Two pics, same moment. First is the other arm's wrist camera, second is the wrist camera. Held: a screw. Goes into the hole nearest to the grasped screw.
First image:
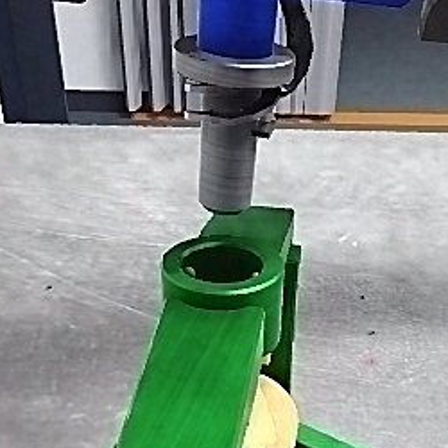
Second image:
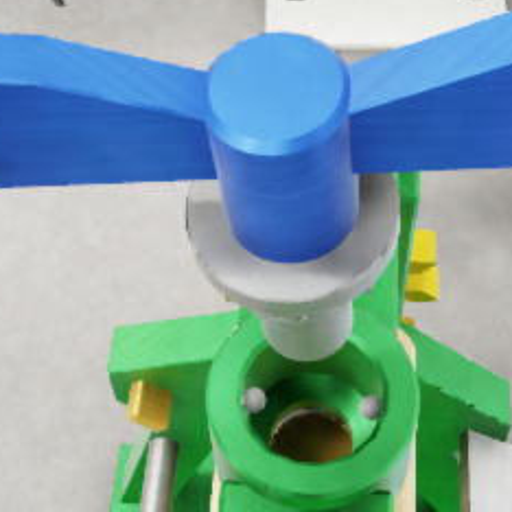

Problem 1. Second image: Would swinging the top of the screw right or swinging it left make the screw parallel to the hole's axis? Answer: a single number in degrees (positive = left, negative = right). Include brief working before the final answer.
Bottom at [307, 323]
50 mm back along its center line: [277, 99]
If it were straight, that would be at [312, 87]
The difference has a component of 35.0 px left
At about 10.2 px/mm, that's 35.0 / 10.2 = 3.4 mm
Its top leans asin(3.4 / 50) = 4° that way, so its bottom points right
=> -4

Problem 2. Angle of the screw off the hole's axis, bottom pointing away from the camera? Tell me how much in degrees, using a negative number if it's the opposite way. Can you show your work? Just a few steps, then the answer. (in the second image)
If it were straight, the screw would be seen about 27° from end-on
It's seen about 26° from end-on
Its top leans 27 - 26 = 1° toward the camera, so its bottom points away from the camera
=> 1

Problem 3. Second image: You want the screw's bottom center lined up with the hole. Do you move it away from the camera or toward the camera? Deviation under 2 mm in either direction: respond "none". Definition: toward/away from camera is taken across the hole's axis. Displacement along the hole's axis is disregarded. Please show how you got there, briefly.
The second image: bottom at [307, 323], hole at [312, 392]
The first image: bottom at [224, 207], hole at [222, 261]
Let g be the gap along the axis, d the offset away from the second image's camera, and s the offset to the right in the second image
s ≈ -0.8 mm
In the second image it looks 8.8 mm out along the axis: 0.41 g + 0.91 d + 0.01 s = 8.8
In the first image it looks 11.4 mm out along the axis: 0.9 g - 0.43 d + 0.06 s = 11.4
Solving: g = 14.3 mm, d = 3.2 mm
=> toward
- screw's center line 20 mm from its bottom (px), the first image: [231, 108]
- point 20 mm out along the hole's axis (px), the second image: [314, 326]
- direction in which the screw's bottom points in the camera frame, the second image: [0.08, 0.58, 0.81]
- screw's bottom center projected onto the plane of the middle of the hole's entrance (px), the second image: [306, 370]
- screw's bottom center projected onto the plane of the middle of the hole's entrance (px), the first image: [224, 268]
